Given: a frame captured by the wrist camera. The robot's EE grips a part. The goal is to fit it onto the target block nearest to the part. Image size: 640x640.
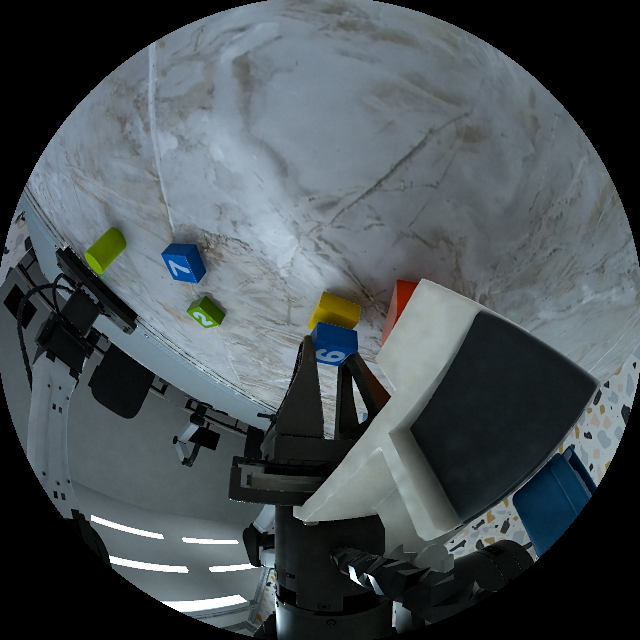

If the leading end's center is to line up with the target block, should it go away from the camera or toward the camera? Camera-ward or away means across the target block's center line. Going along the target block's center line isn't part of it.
toward
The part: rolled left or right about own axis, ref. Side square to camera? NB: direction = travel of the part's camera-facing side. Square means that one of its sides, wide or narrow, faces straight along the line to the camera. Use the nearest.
right
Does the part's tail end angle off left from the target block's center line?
no
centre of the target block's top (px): [331, 325]
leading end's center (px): [330, 336]
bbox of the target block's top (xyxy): [306, 306, 359, 341]
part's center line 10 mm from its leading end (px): [330, 348]
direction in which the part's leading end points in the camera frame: [0.04, -0.80, 0.60]
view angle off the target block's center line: 54.8°
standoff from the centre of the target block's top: 6.4 mm
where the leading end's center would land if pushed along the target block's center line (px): [332, 328]
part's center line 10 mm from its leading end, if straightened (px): [327, 348]
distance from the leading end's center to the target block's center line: 3.2 mm
